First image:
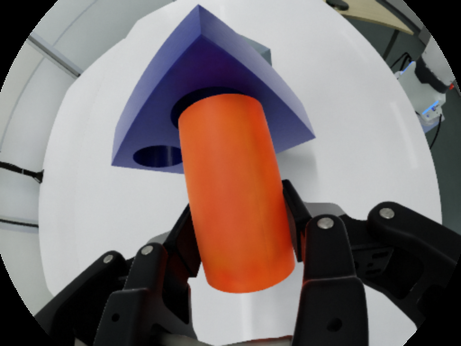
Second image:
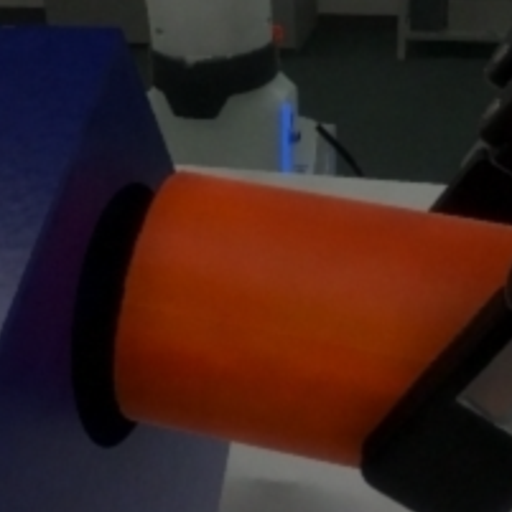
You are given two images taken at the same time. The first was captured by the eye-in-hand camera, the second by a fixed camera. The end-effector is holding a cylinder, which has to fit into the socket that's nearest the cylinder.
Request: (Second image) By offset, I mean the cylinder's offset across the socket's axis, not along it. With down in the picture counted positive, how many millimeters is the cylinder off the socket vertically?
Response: -4 mm
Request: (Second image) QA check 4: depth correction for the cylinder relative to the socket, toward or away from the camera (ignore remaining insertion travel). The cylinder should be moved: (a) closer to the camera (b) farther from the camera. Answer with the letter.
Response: a
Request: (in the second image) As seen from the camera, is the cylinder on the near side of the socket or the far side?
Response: far
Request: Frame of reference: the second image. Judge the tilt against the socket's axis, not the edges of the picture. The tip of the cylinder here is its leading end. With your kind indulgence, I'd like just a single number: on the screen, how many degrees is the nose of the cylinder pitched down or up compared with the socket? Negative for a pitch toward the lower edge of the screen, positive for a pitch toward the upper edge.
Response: +6°
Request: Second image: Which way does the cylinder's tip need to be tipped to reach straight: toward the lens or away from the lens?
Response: Away from the lens, by 4°.
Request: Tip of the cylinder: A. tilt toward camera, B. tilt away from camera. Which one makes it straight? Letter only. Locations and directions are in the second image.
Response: B
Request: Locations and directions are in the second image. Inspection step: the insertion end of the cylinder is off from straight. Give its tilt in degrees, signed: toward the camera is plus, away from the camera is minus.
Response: 4°
